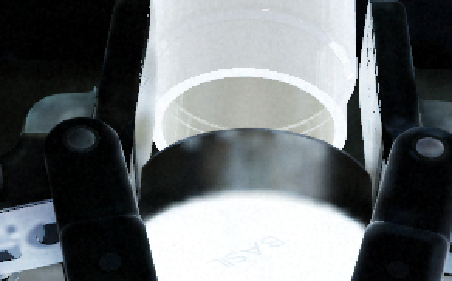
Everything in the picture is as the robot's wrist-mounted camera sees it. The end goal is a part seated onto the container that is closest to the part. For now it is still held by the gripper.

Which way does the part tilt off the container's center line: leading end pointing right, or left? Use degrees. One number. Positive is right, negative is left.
-0.5
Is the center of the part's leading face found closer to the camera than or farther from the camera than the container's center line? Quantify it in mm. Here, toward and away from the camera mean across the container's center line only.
Closer, 5 mm
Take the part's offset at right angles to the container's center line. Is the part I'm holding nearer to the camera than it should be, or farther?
It's nearer than it should be.
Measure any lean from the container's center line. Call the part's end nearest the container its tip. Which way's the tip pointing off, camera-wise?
Toward the camera.
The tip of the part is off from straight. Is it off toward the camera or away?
toward
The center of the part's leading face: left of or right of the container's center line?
Right
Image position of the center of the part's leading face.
(255,195)
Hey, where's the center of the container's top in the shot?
(248,132)
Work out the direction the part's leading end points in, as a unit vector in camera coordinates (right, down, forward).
[0.02, -0.86, 0.52]
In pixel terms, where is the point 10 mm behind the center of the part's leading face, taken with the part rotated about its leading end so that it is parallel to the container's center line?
(253,242)
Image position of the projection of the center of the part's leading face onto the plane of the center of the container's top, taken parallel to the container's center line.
(258,118)
